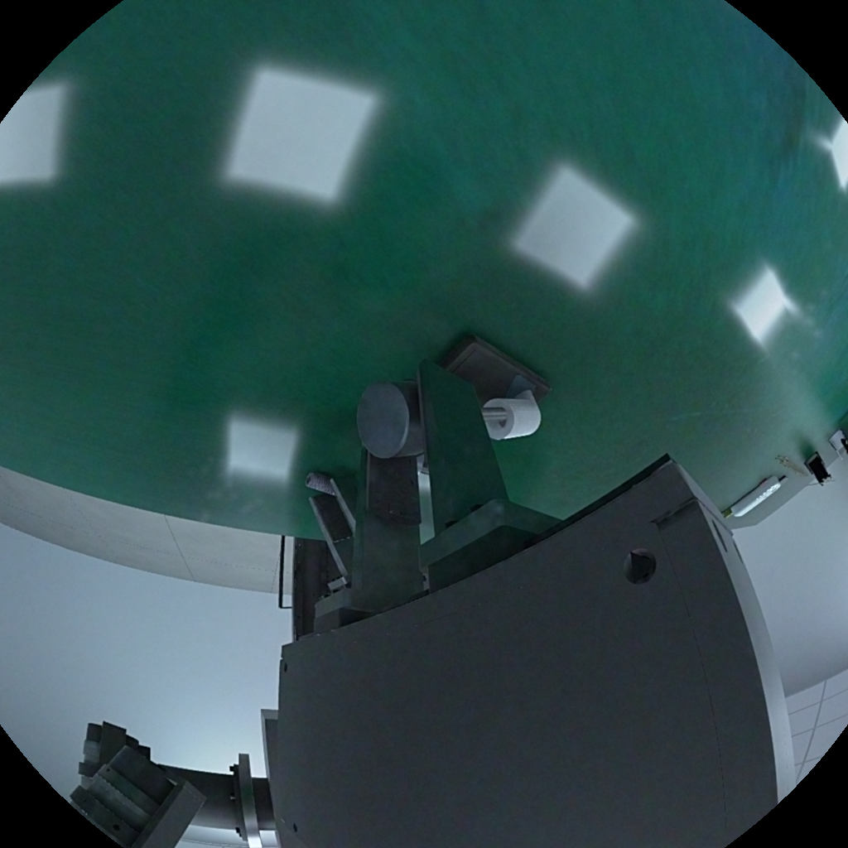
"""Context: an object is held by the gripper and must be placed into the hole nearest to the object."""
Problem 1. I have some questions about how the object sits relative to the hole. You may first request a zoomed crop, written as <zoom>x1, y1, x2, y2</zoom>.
<zoom>450, 360, 550, 460</zoom>
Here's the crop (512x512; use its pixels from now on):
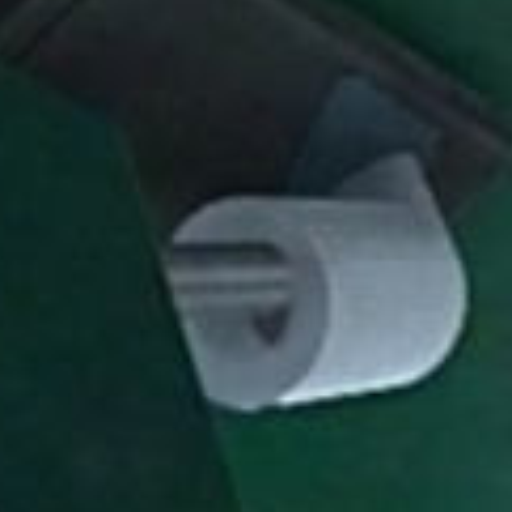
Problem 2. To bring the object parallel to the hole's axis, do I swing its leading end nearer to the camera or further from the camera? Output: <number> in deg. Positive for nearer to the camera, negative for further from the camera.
1
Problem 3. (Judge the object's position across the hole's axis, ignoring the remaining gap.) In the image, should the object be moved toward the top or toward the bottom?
Bottom
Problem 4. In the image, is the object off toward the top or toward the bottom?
Top
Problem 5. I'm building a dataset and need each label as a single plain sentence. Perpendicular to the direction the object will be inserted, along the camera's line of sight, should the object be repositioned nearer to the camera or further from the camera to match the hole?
It should be repositioned further from the camera.
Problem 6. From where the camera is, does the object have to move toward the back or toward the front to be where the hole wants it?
back
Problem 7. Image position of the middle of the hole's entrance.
[240, 302]
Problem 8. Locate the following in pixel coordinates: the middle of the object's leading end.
[261, 277]
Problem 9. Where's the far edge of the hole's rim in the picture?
[189, 305]
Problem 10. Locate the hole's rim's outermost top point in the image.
[236, 242]
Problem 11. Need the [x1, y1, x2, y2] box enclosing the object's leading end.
[230, 241, 292, 313]
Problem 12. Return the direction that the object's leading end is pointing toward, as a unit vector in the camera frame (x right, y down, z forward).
[0.66, -0.04, 0.75]
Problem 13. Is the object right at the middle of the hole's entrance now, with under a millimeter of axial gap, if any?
Yes
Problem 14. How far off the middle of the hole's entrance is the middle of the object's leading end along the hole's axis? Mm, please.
0.4 mm
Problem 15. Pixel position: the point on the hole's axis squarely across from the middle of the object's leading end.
[238, 303]
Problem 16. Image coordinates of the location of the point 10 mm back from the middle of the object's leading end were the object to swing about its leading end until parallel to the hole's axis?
[215, 279]
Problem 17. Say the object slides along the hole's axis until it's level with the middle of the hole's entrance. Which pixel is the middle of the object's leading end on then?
[263, 277]
